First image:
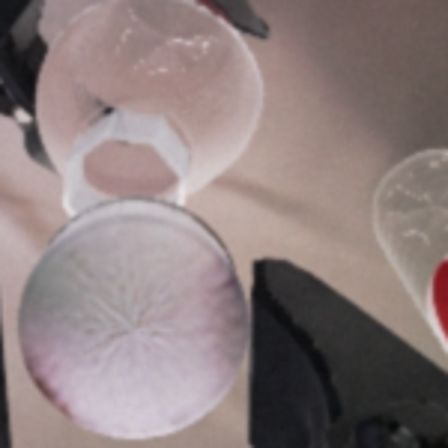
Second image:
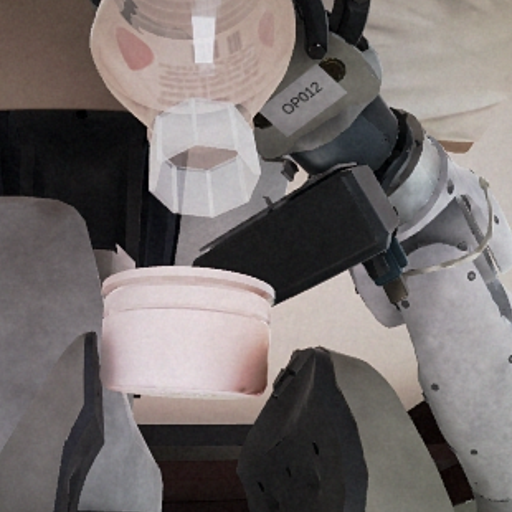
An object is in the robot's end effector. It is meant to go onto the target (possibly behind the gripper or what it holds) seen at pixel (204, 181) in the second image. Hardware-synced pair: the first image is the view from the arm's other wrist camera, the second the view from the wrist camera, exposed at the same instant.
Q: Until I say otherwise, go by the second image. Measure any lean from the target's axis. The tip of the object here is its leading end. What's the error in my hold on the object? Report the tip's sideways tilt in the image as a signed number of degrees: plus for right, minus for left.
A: 6.3°
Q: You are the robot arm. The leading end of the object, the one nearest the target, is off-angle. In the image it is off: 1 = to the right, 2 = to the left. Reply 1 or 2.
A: 1
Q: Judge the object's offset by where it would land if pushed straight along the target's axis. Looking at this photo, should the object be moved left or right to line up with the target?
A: It should be moved right.
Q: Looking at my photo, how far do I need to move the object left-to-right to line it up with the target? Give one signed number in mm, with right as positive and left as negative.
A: +5.1 mm
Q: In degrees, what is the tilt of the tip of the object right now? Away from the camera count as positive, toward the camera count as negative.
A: -16.3°
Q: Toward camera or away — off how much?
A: 4.9 mm toward the camera.
